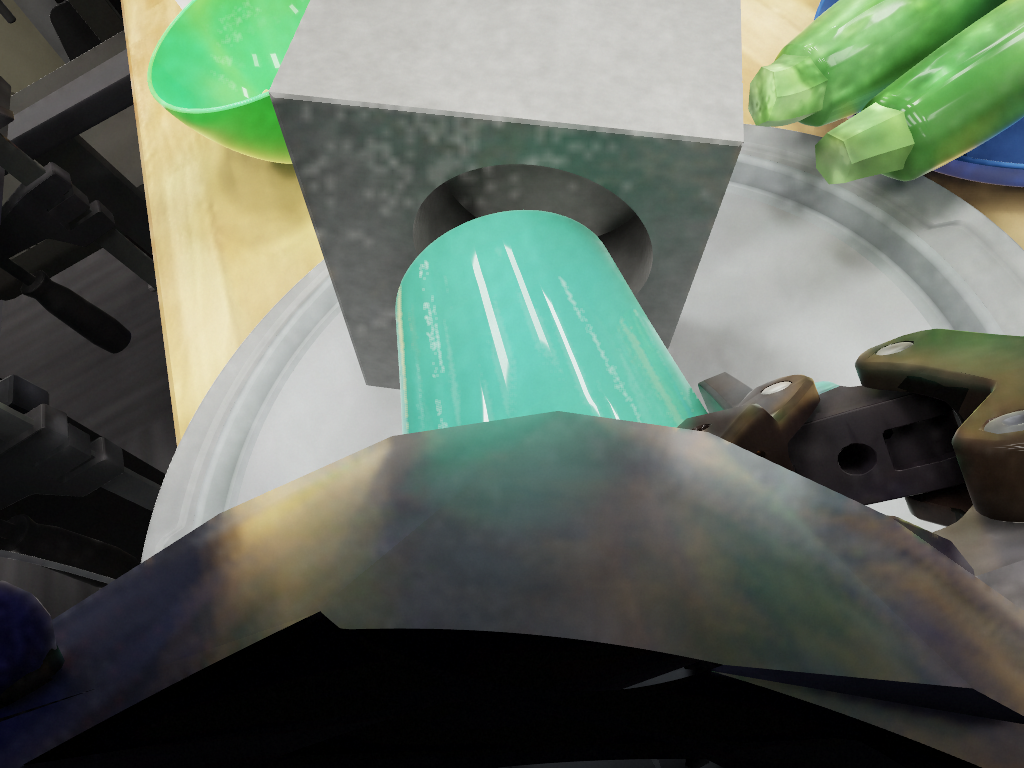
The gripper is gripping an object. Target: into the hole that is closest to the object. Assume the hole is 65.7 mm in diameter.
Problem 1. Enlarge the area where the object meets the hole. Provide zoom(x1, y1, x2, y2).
zoom(190, 0, 770, 580)
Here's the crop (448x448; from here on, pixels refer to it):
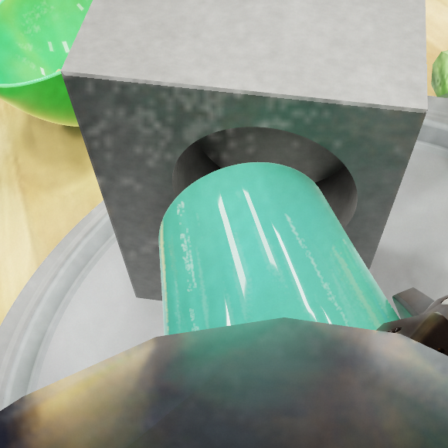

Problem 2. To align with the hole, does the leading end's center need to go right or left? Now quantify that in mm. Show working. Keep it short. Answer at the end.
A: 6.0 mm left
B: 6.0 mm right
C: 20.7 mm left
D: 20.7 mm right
Leading end at [241, 220], hole at [263, 197]
Gap along the axis ≈ 10.7 mm
Pushed straight in, it lands at [246, 197]
Its miss has a component of 16.9 px left
Scale that way ≈ 2.81 px/mm
Offset = 16.9 / 2.81 = 6.0 mm
=> B

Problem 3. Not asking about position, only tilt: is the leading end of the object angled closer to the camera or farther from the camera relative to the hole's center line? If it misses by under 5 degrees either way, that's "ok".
Farther

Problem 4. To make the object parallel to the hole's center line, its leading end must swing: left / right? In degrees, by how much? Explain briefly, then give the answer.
Leading end at [241, 220]
30 mm back along its center line: [262, 289]
If it were straight, that would be at [228, 294]
The difference has a component of 32.4 px right
At about 3.12 px/mm, that's 32.4 / 3.12 = 10.4 mm
Its back end leans asin(10.4 / 30) = 20° that way, so its leading end points left
=> Right, 20 degrees

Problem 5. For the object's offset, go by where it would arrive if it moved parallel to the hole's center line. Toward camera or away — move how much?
1.4 mm toward the camera.

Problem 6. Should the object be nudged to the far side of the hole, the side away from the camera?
No
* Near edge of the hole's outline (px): [276, 129]
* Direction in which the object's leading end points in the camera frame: [-0.22, -0.80, 0.56]
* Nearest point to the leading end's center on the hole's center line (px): [259, 221]
